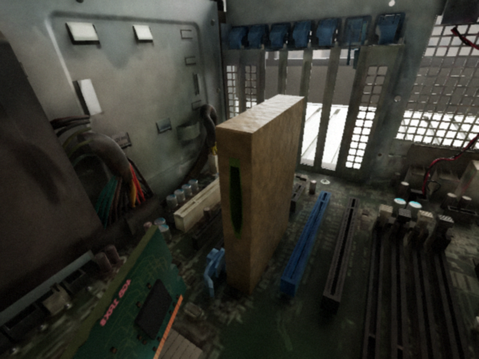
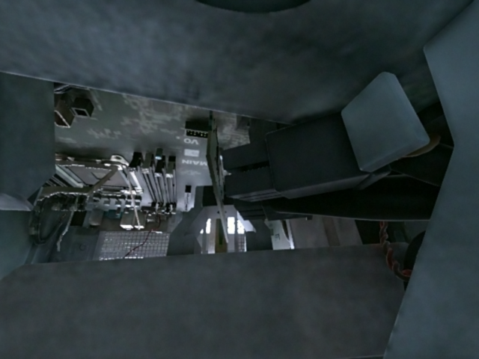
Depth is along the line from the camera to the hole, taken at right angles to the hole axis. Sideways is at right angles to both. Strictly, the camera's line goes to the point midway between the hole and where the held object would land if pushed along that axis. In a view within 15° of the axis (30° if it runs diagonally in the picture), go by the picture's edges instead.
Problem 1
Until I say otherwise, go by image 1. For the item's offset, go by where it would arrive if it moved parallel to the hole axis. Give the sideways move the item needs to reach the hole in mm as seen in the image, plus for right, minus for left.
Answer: +2 mm

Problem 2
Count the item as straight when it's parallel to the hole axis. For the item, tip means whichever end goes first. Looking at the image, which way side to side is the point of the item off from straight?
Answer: Left

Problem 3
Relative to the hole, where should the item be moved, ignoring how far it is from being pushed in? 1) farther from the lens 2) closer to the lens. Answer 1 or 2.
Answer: 1

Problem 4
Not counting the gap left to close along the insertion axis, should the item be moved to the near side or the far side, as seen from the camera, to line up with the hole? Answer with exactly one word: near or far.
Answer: far

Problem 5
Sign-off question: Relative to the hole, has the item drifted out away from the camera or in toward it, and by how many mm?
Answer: In toward the camera, 2 mm
